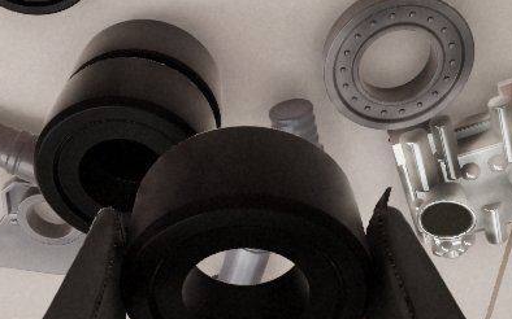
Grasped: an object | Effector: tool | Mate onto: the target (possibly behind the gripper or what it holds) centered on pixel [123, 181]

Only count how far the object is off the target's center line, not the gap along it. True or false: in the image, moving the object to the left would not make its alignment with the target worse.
True

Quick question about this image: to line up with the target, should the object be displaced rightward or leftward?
It should be displaced leftward.

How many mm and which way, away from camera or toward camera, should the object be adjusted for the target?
11.4 mm away from the camera.
